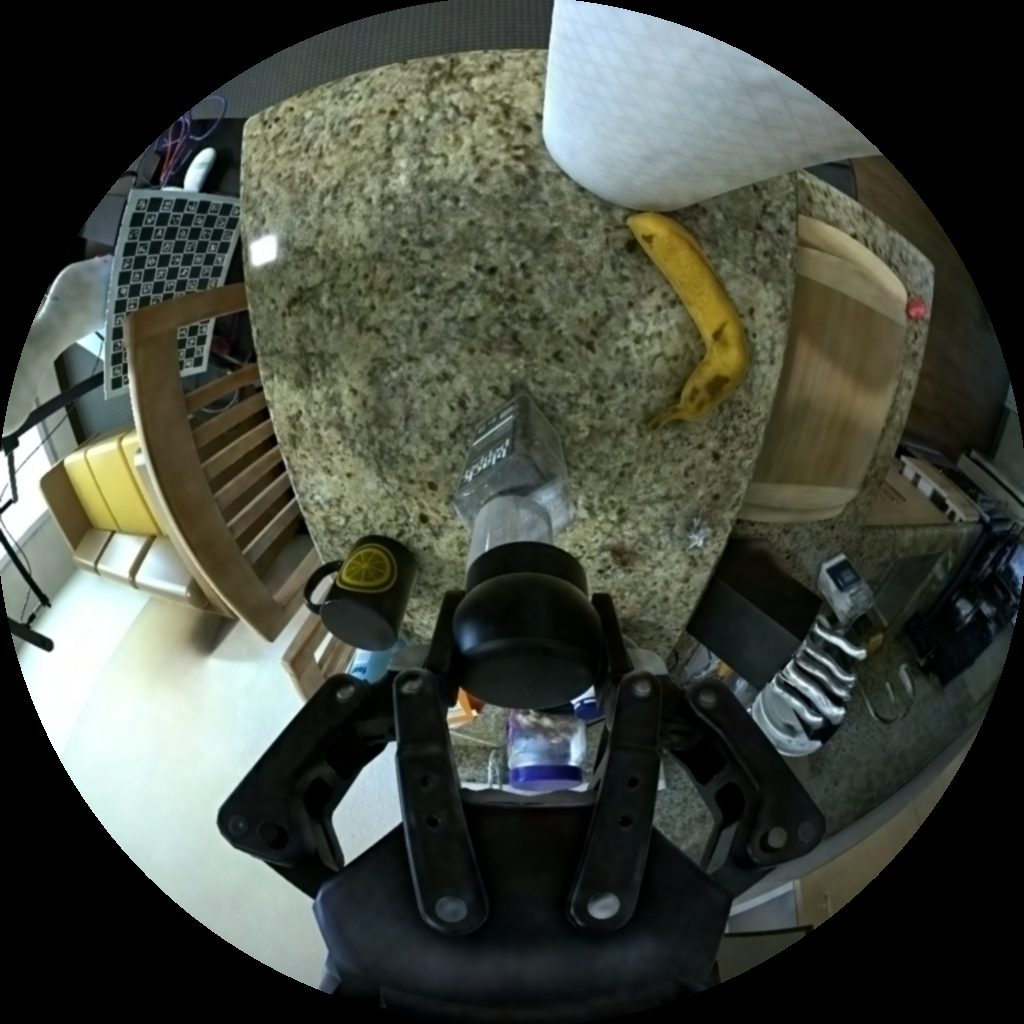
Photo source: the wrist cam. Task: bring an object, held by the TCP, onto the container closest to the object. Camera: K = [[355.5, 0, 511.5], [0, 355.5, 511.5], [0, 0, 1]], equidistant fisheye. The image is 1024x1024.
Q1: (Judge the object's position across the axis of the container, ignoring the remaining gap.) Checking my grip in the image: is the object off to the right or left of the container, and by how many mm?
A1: Right, 6.6 mm
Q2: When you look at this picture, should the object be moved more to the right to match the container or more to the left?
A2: left
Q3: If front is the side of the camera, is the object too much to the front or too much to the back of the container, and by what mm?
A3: Too much to the front, 14.7 mm.
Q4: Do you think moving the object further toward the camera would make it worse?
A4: Yes
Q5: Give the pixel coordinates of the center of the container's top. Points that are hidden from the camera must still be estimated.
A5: (510, 583)
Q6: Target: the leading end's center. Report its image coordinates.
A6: (526, 587)
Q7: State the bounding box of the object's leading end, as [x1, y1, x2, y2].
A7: [465, 540, 586, 623]
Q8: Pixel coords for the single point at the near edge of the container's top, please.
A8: (511, 548)
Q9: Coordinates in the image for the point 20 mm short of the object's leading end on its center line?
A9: (525, 628)
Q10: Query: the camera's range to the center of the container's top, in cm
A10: 16.2 cm
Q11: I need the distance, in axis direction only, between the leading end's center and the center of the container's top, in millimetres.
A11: 15.5 mm
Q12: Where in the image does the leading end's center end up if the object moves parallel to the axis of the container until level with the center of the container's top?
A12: (526, 560)
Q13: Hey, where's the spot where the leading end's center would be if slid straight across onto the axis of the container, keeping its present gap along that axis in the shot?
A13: (509, 610)
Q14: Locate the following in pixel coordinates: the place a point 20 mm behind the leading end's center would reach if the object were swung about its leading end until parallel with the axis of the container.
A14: (526, 628)
